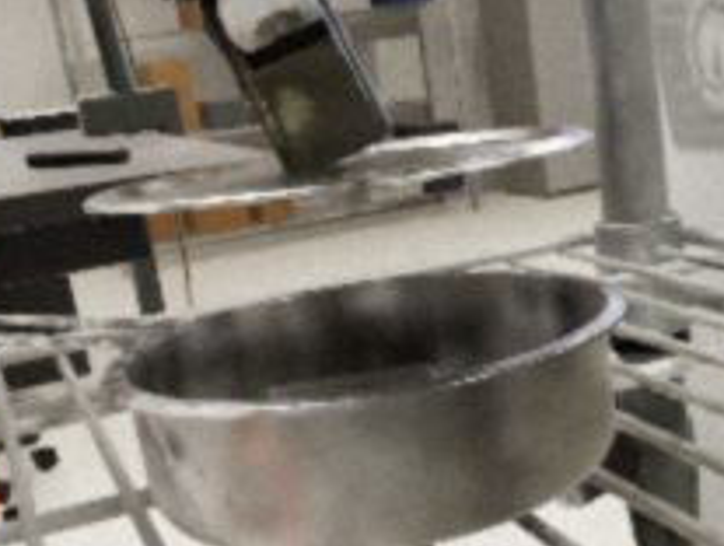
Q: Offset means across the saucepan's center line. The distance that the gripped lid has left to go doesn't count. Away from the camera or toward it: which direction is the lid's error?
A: Away from the camera.
